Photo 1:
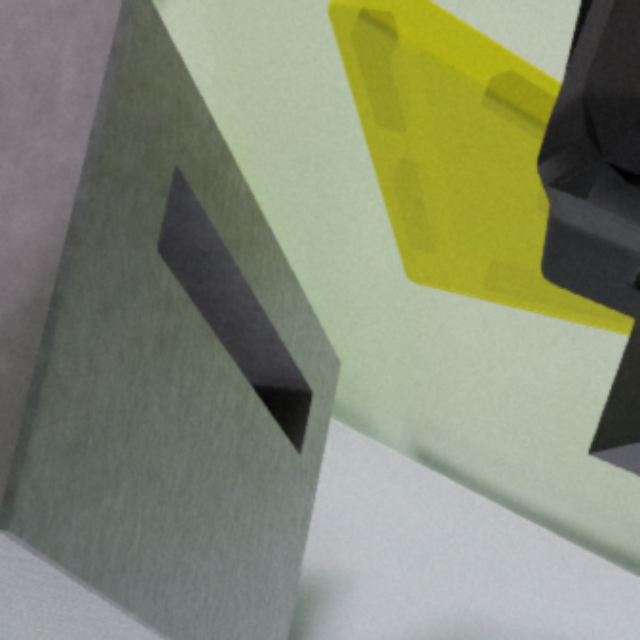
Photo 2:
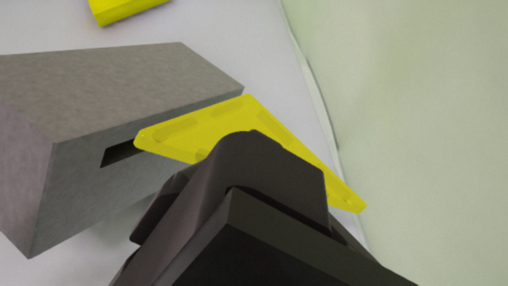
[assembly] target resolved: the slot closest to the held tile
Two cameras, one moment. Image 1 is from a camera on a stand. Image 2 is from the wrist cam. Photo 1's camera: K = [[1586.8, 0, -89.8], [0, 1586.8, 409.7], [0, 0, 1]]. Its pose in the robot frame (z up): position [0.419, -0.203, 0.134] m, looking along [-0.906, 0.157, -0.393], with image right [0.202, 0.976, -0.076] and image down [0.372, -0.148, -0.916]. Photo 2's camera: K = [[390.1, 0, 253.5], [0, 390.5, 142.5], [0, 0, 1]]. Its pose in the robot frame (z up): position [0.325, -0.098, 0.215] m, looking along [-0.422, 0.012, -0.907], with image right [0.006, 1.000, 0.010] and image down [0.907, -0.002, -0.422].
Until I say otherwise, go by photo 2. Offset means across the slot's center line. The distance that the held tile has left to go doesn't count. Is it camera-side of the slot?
Yes.

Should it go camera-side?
No.

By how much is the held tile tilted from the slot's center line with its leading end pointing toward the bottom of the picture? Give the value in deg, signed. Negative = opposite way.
-7

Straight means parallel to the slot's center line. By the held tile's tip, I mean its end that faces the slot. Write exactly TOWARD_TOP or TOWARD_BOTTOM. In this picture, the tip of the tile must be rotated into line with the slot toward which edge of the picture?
TOWARD_BOTTOM

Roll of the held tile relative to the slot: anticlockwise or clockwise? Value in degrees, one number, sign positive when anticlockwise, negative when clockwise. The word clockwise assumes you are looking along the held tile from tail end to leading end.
-1

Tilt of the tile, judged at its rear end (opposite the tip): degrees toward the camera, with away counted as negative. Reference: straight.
-6°

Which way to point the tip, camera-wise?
Away from the camera.

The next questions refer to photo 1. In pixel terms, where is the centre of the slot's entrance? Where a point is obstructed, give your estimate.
(248, 333)

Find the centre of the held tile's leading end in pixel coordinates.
(379, 146)

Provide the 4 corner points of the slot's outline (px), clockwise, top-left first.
(175, 162), (313, 392), (300, 456), (156, 249)

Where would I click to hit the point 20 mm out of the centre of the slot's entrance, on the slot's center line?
(417, 350)

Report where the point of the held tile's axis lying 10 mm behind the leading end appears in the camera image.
(465, 163)

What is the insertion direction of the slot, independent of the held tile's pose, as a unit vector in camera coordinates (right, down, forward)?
[-0.88, -0.12, 0.45]

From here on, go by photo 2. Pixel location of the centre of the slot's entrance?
(172, 132)

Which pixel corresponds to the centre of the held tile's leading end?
(201, 112)

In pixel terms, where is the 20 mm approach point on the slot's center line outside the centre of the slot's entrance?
(207, 159)

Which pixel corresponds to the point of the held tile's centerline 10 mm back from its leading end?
(219, 130)

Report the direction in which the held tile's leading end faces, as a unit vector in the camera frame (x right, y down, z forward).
[-0.71, -0.69, 0.16]

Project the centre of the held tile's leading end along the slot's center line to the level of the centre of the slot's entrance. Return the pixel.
(176, 93)

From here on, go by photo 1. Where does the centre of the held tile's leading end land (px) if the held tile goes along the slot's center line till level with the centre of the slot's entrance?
(268, 141)
